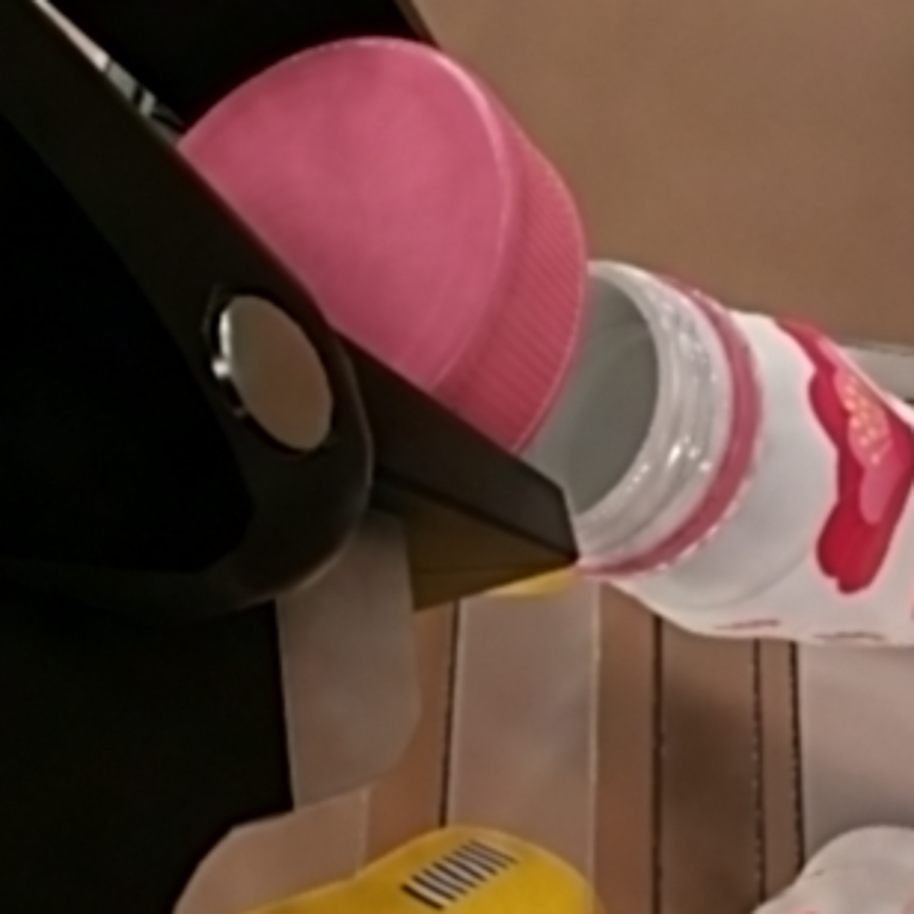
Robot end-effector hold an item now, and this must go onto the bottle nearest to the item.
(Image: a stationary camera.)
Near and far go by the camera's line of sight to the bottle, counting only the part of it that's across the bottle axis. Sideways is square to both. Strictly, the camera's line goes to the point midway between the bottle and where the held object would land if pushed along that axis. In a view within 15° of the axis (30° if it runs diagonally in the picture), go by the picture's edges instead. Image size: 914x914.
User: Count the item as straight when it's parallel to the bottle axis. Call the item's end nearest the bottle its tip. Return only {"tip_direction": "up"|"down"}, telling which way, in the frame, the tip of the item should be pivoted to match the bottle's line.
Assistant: {"tip_direction": "up"}
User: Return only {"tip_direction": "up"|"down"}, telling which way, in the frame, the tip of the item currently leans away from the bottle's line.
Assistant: {"tip_direction": "down"}
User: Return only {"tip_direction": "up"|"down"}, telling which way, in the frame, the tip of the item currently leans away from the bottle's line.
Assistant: {"tip_direction": "down"}
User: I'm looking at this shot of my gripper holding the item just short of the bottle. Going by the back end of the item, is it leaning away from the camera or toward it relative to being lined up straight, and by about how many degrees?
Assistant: Toward the camera, 13°
